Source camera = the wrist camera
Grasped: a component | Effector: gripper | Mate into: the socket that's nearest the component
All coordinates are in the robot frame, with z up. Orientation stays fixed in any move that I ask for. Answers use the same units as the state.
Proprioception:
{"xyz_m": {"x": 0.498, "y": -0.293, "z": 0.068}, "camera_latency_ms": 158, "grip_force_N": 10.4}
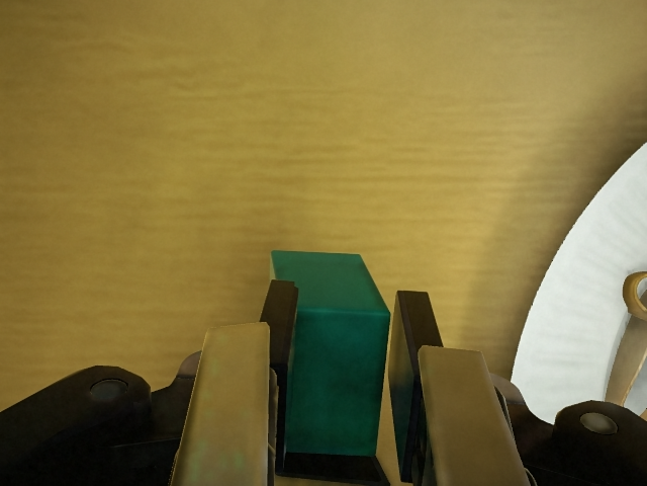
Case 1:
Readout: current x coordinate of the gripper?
0.498
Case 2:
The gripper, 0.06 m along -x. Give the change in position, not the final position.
{"x": -0.060, "y": 0.000, "z": 0.000}
